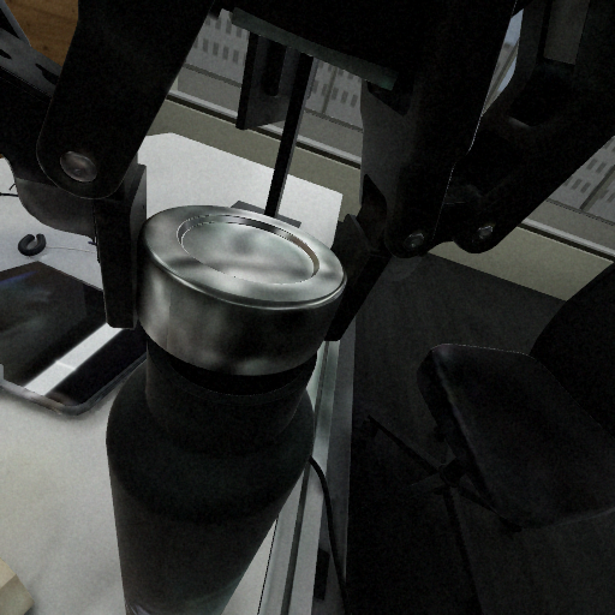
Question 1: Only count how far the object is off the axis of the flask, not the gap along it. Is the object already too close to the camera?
No
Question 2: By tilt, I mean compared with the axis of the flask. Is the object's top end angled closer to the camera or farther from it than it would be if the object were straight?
It's angled farther from the camera.
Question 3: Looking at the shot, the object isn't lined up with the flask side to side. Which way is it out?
Left
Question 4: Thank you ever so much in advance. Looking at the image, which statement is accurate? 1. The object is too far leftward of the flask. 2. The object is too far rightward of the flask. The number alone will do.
1
